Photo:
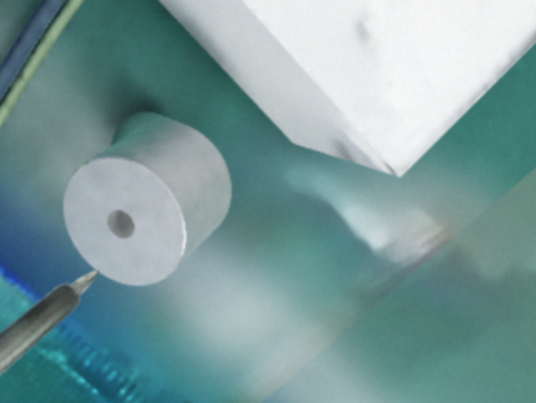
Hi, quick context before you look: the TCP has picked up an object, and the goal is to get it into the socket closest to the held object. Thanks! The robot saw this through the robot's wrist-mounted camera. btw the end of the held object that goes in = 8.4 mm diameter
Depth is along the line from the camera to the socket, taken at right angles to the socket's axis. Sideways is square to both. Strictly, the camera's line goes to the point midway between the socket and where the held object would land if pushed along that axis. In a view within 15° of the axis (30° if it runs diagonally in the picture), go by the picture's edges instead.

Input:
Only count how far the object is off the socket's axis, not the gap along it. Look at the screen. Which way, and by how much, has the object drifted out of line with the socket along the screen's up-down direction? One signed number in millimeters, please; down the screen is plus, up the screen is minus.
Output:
+7 mm
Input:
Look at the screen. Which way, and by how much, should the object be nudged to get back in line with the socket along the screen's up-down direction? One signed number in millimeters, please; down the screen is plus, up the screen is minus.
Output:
-7 mm
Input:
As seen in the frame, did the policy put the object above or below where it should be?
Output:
Below
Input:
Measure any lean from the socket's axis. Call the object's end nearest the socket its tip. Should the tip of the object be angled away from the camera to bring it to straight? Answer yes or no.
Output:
yes
